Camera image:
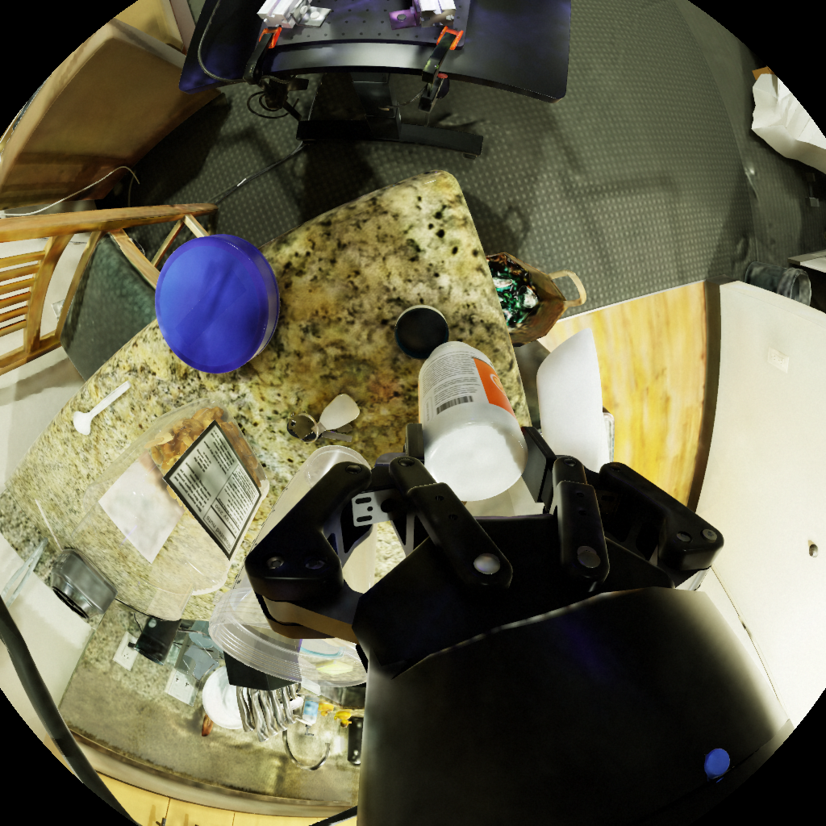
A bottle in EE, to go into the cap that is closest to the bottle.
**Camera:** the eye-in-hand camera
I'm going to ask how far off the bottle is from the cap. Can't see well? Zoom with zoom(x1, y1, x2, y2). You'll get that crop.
zoom(340, 310, 560, 530)
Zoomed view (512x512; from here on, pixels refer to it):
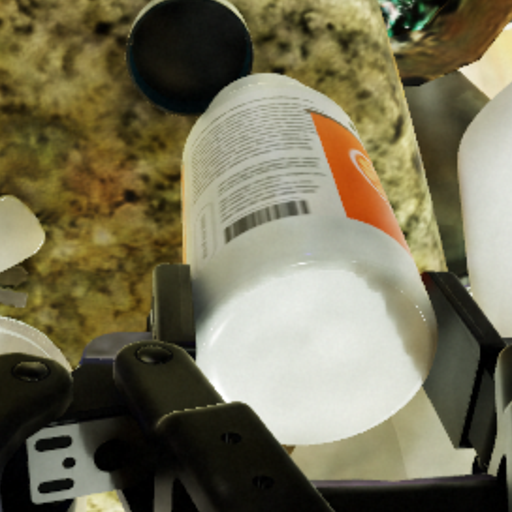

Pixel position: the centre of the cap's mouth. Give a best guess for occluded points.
(189,57)

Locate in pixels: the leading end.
(264,129)

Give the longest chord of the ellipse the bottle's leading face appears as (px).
122 px

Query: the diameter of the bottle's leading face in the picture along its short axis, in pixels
108 px

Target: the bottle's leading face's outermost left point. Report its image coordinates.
(204,139)

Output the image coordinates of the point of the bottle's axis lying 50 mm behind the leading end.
(284,218)

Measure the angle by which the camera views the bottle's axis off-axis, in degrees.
27°

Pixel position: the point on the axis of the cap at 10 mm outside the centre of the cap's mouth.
(190,66)

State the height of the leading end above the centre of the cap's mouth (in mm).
16 mm

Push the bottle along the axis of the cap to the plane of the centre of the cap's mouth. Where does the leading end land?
(259,112)

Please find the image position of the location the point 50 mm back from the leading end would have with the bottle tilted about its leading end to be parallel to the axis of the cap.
(283,201)

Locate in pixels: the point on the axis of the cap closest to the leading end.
(190,71)

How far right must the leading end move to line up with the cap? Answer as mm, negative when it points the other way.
-19

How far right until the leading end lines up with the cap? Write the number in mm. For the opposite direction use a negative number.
-19

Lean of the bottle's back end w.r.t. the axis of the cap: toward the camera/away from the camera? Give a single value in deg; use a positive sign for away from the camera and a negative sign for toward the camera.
5

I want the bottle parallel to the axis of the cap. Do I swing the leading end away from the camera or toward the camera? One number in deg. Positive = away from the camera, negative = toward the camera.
5

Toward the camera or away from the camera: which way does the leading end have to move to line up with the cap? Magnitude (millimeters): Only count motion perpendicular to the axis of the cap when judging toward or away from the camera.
toward, 22 mm

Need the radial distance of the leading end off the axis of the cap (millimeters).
29 mm
